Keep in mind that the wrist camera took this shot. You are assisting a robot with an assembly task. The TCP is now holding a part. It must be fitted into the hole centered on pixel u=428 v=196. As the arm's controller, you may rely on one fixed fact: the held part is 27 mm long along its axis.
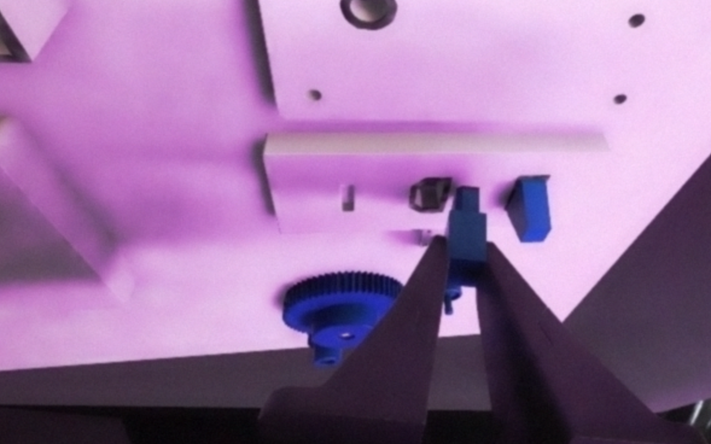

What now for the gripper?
Tilt the part's tail end 10.1° to the right, pivoting on its leading end. Shift the part 12.5 mm to the left and 4.1 mm further from the camera. Then guide it straight in.
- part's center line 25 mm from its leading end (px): (462, 268)
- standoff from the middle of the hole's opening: 5.7 mm
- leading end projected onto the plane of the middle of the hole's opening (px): (462, 185)
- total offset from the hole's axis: 13.1 mm
